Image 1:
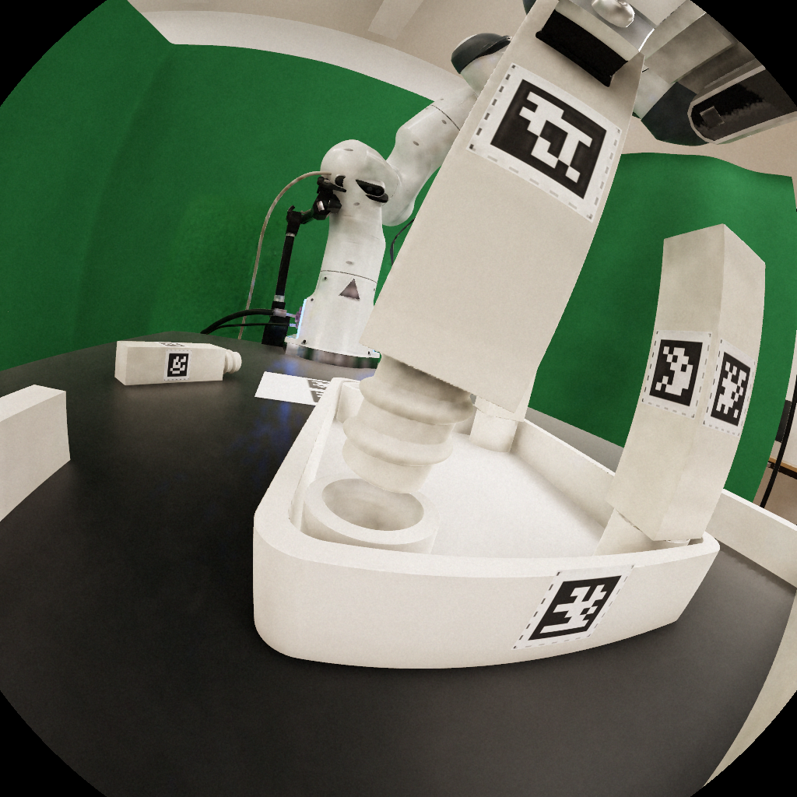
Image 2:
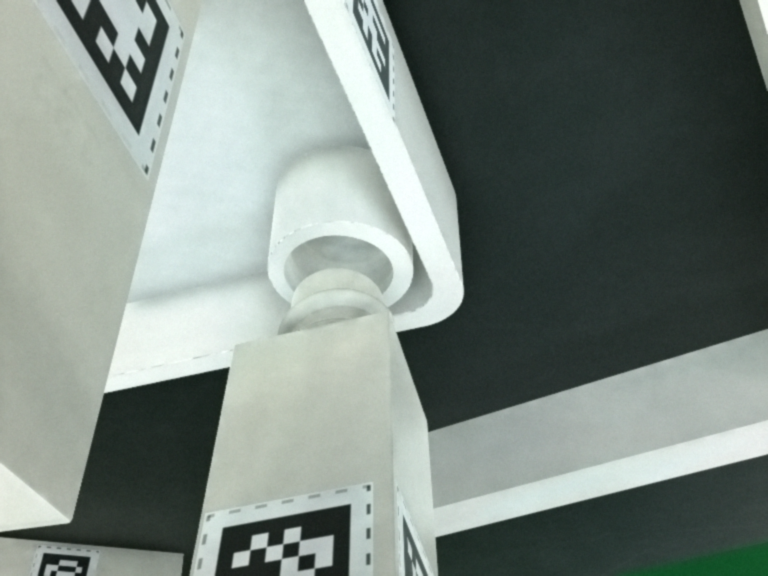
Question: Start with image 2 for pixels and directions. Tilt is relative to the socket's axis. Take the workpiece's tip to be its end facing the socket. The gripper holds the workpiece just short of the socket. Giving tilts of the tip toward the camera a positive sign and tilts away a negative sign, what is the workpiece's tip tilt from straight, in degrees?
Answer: -12.4°
